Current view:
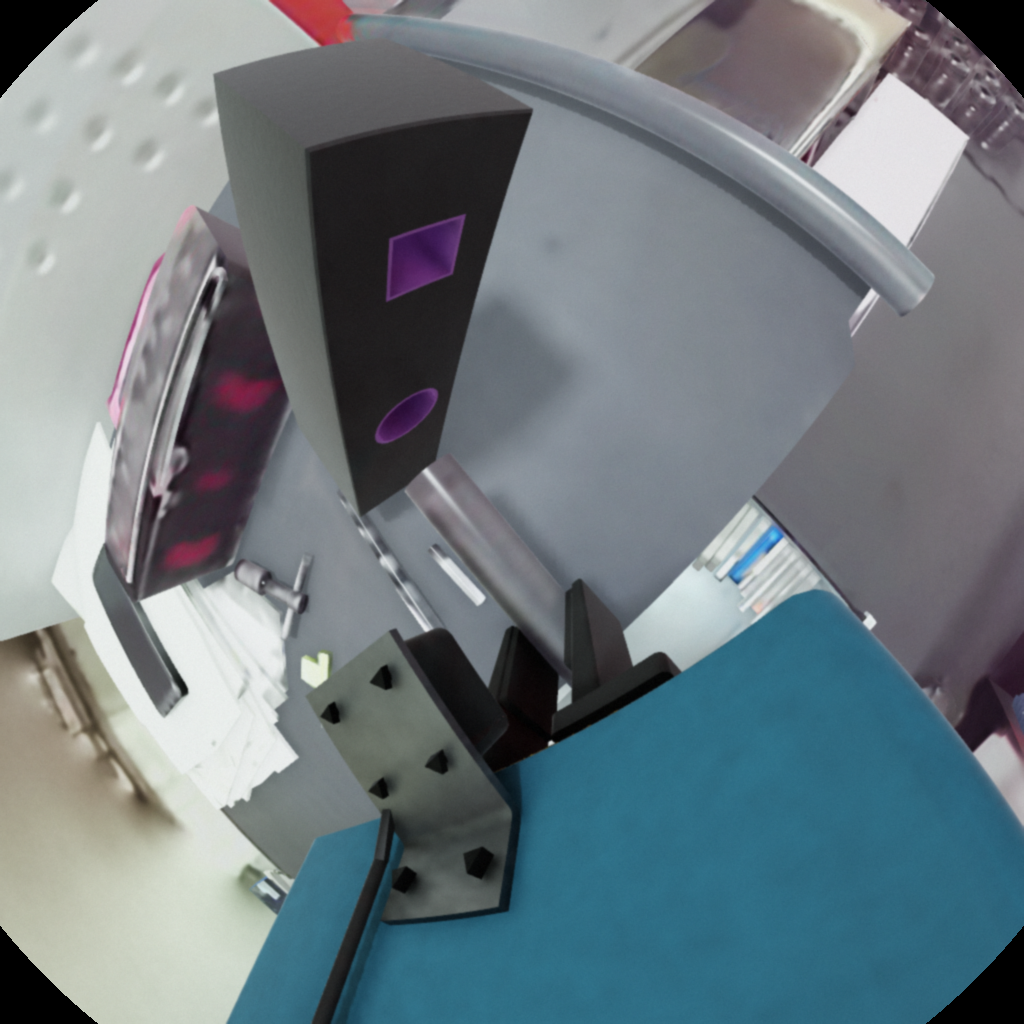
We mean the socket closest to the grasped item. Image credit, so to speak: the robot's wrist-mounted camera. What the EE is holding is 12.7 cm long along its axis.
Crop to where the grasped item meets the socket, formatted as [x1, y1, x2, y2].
[280, 390, 590, 700]
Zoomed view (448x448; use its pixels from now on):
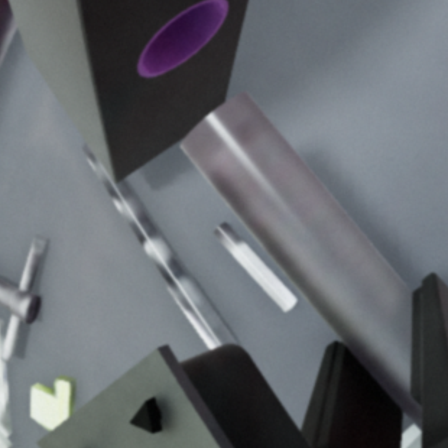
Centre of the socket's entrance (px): (183, 38)
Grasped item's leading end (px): (209, 115)
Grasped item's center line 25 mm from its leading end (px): (276, 197)
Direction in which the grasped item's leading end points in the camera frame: [-0.63, -0.77, -0.02]
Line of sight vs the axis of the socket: 67°
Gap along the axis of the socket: 20.7 mm
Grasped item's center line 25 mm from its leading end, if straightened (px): (274, 197)
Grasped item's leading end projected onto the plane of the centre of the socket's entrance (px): (161, 51)
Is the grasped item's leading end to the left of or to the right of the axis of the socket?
Left
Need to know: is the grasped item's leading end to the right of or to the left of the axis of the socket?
Left
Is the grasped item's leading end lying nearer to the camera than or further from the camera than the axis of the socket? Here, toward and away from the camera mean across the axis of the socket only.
Nearer
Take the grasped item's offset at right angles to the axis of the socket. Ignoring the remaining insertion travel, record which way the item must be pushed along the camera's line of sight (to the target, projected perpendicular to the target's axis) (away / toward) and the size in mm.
Away, 2.4 mm
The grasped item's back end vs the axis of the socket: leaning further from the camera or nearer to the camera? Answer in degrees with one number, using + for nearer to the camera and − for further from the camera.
-6
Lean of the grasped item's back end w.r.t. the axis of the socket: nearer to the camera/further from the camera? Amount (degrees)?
Further, 6°
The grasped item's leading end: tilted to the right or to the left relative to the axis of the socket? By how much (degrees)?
Left, 1°
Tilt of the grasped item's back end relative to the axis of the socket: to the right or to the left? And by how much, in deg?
Right, 1°
